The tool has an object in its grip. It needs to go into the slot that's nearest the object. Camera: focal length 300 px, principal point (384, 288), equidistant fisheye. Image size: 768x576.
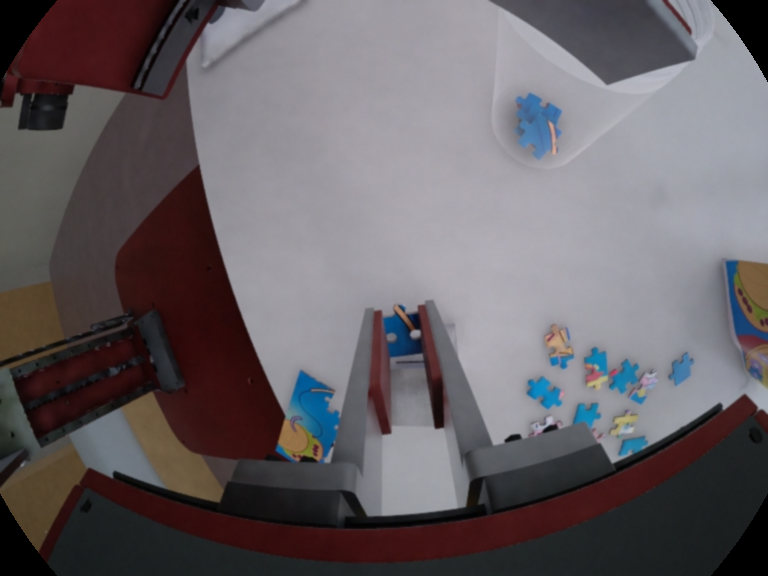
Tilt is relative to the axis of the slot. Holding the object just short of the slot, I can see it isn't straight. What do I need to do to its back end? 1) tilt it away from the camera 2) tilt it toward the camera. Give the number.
1
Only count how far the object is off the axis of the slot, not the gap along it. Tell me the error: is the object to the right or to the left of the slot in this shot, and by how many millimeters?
To the left, 2 millimeters
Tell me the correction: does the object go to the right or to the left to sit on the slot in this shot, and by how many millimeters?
To the right, 2 millimeters
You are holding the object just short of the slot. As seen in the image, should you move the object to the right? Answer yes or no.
Yes
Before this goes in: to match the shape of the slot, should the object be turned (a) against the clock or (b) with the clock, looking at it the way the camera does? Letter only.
b
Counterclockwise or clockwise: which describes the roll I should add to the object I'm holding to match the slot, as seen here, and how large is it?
Clockwise, 15°.
